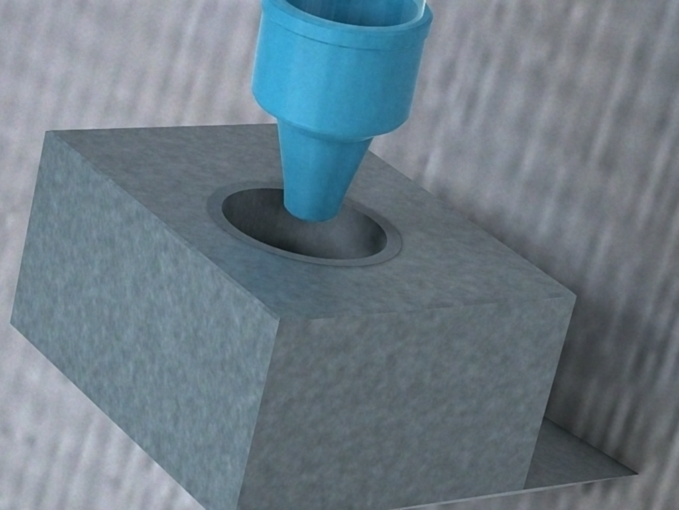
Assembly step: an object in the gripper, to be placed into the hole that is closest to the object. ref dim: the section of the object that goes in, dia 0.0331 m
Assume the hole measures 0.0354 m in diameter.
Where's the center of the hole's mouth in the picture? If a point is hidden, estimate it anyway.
x=304, y=222
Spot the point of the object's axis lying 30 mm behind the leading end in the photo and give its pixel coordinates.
x=334, y=79
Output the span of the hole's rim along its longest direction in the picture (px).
170 px
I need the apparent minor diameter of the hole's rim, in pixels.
62 px
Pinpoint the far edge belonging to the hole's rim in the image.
x=311, y=193
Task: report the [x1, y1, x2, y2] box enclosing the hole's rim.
[221, 188, 387, 259]
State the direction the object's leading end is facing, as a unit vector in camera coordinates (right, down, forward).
[-0.16, 0.89, 0.43]
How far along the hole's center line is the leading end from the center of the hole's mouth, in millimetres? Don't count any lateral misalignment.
2.0 mm
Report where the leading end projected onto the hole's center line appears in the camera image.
x=306, y=214
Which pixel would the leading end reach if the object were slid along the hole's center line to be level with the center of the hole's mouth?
x=308, y=220
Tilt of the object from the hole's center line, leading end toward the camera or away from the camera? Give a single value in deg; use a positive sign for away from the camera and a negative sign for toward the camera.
4
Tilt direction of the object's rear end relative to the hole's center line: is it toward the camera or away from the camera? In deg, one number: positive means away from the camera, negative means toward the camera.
-4
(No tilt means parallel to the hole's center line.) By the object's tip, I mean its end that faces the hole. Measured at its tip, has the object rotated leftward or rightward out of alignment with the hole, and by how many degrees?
Rightward, 3°
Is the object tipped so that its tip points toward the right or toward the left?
Its tip points toward the right.
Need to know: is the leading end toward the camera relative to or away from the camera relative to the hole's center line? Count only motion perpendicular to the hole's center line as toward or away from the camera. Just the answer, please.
Away
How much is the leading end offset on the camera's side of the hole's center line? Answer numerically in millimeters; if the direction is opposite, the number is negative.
-1.8
